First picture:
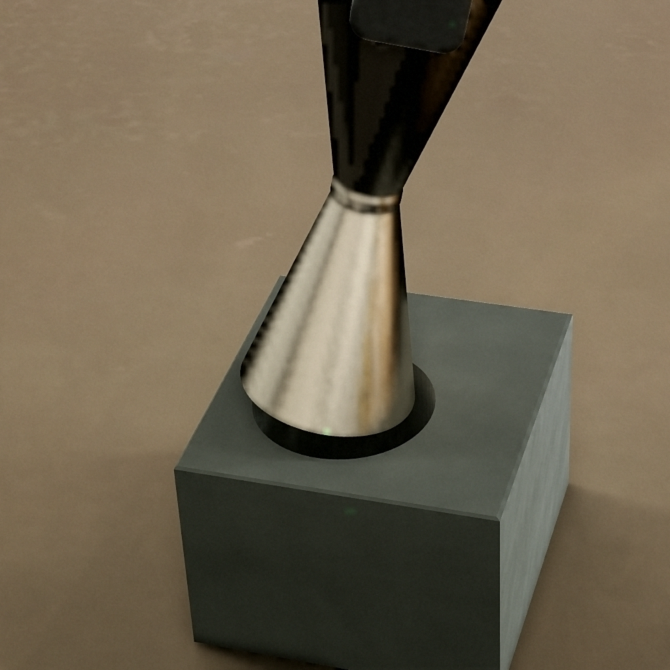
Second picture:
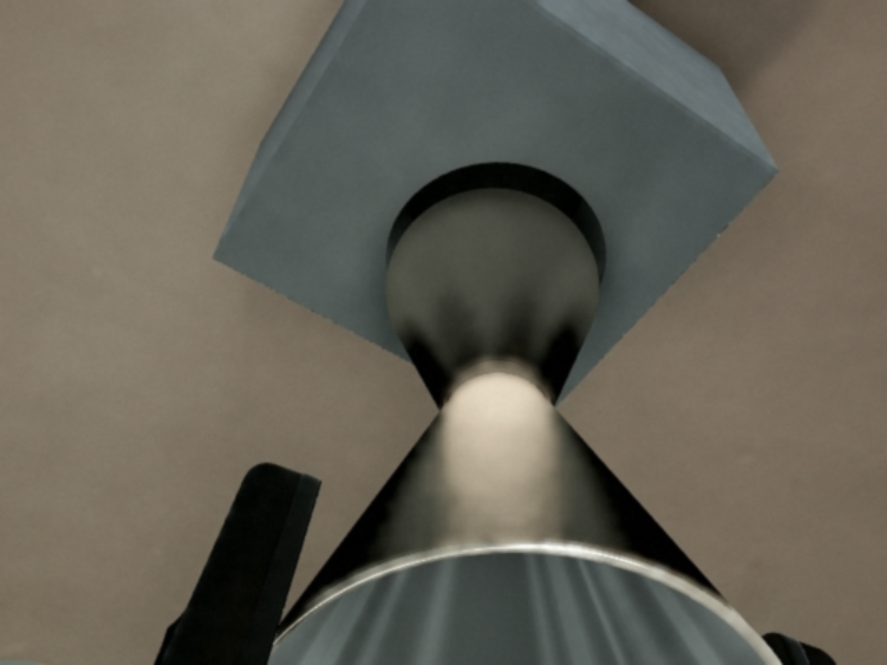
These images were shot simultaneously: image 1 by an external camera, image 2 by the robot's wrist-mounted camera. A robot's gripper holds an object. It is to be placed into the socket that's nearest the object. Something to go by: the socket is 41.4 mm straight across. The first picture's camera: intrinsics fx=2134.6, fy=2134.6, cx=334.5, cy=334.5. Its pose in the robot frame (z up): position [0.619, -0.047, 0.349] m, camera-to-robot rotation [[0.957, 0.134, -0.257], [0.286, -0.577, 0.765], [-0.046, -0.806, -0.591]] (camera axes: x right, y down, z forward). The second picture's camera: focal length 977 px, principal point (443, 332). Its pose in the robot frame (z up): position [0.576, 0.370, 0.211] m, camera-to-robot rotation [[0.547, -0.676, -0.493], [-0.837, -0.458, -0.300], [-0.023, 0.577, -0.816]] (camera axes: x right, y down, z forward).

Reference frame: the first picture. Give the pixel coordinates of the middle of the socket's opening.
(343, 400)

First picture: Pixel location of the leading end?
(327, 385)

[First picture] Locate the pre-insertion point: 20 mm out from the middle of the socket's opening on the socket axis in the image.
(339, 329)

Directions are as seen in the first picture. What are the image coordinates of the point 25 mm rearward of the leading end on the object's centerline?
(346, 291)

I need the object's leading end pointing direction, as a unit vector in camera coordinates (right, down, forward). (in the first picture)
[-0.17, 0.84, 0.52]

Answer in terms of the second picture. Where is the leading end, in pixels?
(491, 291)

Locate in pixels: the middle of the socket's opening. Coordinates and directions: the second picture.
(495, 262)

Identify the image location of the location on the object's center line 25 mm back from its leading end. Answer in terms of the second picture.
(494, 343)

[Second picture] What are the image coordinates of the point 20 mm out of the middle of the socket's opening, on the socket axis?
(497, 323)

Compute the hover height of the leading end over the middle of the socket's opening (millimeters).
5

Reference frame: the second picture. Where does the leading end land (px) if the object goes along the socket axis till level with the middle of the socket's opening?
(491, 278)

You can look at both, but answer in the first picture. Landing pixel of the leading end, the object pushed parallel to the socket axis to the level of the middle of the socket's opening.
(328, 402)

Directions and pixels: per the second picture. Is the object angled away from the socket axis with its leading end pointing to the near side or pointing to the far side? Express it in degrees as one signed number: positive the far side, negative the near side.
13

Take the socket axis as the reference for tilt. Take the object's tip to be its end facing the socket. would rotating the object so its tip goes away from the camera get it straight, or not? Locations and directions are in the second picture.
no

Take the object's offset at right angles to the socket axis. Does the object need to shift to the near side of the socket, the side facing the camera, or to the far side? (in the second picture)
near

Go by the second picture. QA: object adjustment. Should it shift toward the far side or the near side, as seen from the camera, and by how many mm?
Near side, 3 mm
